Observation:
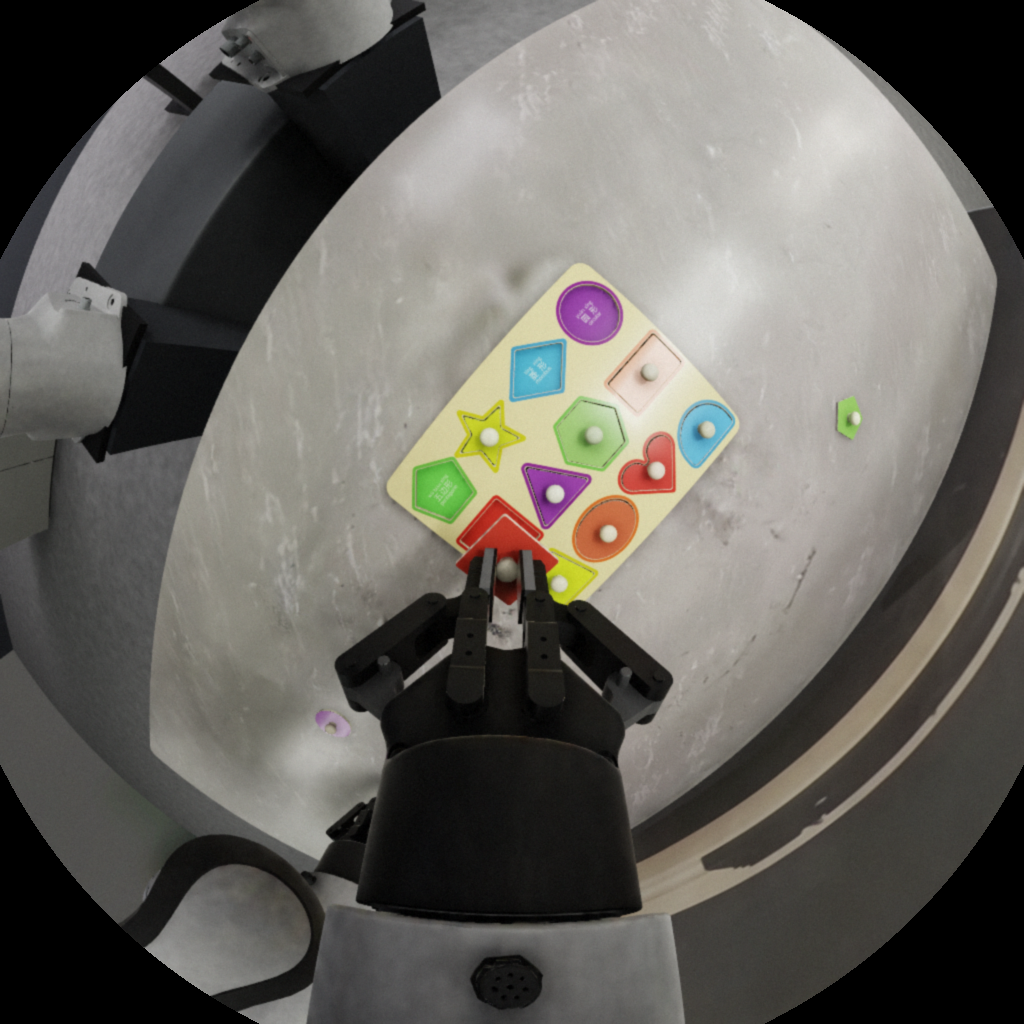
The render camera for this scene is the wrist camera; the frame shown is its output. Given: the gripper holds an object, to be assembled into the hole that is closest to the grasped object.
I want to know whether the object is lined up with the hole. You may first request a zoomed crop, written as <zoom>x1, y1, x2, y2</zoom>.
<zoom>380, 400, 630, 650</zoom>
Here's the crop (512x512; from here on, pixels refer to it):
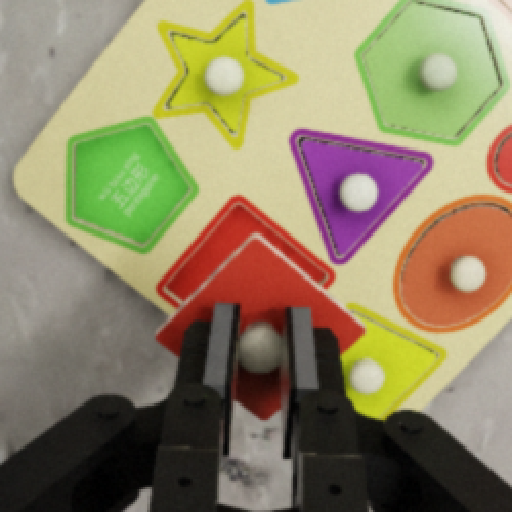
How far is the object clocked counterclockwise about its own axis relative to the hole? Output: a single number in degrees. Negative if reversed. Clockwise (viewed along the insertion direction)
-2
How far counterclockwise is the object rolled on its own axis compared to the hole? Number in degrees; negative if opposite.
-2
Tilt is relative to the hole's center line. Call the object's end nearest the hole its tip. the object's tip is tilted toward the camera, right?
yes
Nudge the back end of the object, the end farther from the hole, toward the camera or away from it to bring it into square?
Toward the camera
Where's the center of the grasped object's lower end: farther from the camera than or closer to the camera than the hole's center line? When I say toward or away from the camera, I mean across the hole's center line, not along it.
closer
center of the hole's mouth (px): [245, 282]
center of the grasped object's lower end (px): [260, 329]
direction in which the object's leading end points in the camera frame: [0.00, -0.39, 0.92]
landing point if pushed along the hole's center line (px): [259, 253]
